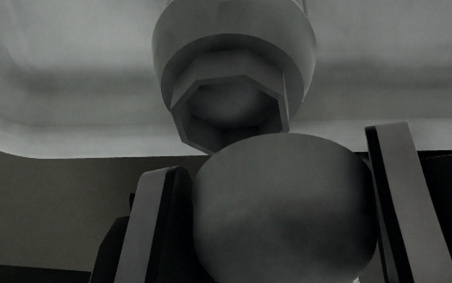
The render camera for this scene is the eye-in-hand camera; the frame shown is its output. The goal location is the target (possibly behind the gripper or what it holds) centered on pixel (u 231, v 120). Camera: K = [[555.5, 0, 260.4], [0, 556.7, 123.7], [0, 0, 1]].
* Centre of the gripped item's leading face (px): x=283, y=199
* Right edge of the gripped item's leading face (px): x=375, y=201
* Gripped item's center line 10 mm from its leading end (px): x=285, y=249
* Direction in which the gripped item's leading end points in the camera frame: [0.01, -0.67, 0.74]
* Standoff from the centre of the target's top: 24.4 mm
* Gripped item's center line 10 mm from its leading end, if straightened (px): x=285, y=251
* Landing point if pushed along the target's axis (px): x=279, y=102
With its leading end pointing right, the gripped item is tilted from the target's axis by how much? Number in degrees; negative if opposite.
+1
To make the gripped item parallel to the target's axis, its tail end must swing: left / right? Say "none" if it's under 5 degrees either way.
none
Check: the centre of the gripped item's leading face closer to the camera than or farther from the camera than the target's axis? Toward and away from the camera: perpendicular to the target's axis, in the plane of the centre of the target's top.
Closer
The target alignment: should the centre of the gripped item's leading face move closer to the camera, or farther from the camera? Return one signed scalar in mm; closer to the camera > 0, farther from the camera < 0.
-5.2
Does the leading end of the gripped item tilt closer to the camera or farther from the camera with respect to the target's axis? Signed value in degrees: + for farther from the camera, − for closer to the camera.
+2
